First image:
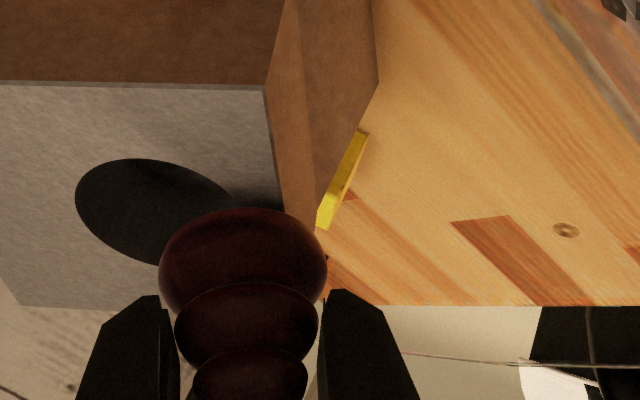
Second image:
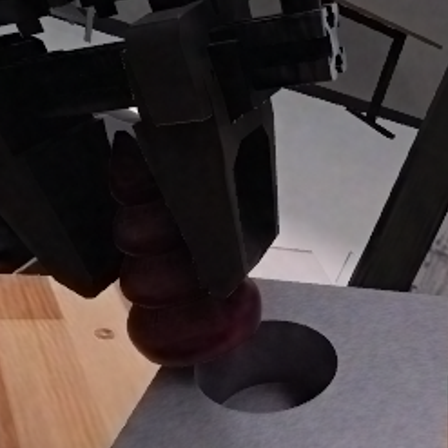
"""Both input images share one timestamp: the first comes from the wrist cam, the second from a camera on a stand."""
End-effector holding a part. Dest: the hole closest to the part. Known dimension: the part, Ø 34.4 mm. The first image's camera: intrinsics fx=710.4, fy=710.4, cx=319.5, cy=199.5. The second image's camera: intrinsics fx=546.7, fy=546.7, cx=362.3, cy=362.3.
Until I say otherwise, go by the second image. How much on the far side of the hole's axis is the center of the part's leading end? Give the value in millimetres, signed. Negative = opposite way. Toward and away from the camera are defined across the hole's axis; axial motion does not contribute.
10.2
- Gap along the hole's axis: 3.3 mm
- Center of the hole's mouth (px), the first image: [161, 218]
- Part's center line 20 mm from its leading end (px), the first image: [247, 330]
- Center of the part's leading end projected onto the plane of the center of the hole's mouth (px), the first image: [244, 233]
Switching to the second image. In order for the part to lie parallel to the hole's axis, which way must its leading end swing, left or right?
Left
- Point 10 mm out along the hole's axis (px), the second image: [264, 331]
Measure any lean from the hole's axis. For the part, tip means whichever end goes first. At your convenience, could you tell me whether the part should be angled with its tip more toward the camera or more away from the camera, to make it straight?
Away
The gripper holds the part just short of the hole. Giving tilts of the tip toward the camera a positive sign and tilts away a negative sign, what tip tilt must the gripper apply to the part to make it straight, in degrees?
-8°
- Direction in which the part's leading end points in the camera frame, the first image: [-0.12, -0.78, 0.61]
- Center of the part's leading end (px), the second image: [205, 336]
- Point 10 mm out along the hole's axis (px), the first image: [149, 256]
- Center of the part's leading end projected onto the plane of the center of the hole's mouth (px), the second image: [207, 345]
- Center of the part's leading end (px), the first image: [241, 246]
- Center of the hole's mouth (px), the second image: [267, 362]
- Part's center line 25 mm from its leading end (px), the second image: [169, 250]
